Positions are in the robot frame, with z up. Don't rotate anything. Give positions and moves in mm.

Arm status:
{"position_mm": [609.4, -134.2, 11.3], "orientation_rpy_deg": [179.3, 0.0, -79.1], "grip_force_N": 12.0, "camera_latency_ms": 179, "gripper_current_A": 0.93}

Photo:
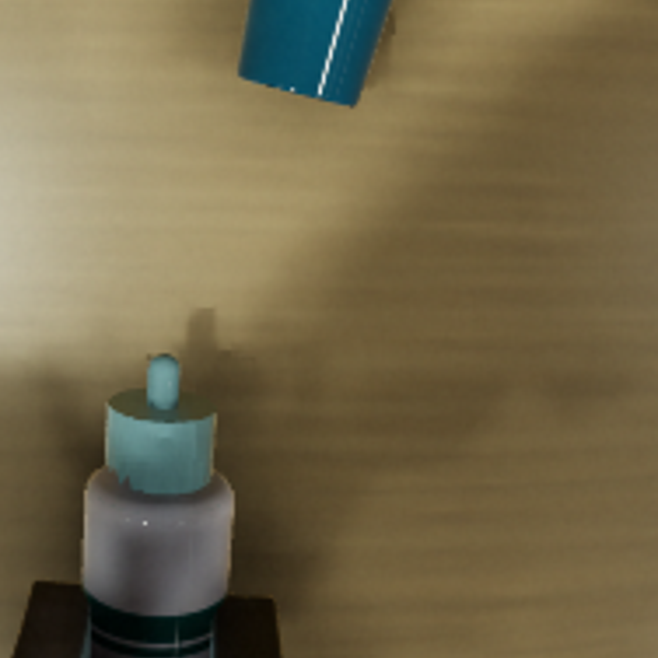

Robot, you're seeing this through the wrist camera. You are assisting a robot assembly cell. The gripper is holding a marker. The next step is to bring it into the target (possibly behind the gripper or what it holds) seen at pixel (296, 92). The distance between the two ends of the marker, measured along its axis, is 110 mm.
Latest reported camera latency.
179 ms

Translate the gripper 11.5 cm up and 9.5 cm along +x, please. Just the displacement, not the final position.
[95.0, 0.0, 115.0]
